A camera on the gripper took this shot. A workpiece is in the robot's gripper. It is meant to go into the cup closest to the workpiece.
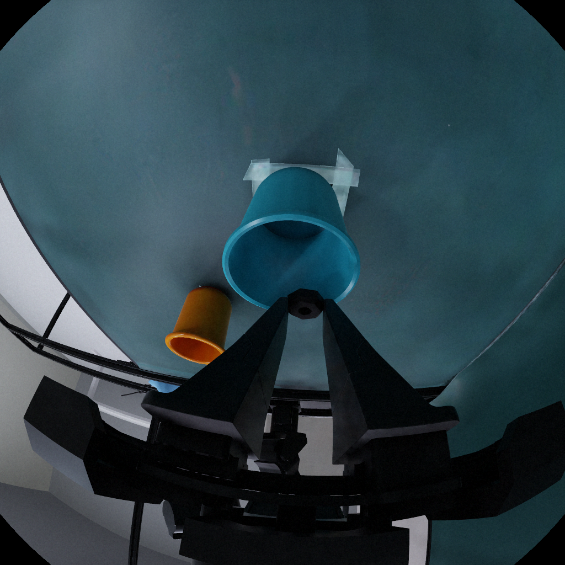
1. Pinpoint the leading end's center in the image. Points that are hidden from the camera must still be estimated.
x=305, y=299

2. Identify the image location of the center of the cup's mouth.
x=290, y=274

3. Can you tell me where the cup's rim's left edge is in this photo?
x=227, y=271

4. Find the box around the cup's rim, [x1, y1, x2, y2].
[226, 220, 355, 311]

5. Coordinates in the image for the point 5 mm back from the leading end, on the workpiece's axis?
x=305, y=307

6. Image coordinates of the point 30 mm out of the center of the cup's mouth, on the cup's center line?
x=286, y=327

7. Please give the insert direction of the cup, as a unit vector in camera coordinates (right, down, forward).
[0.08, -0.74, 0.66]

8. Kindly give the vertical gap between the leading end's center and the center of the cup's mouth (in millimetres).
8.4 mm

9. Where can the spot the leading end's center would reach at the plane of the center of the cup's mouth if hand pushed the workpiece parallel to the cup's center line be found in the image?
x=306, y=286

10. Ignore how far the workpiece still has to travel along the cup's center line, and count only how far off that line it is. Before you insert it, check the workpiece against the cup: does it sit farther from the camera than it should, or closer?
Farther

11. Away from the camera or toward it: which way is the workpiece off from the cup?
away

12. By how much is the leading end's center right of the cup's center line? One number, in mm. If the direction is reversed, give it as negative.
8.1

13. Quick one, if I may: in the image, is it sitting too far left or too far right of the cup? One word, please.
right
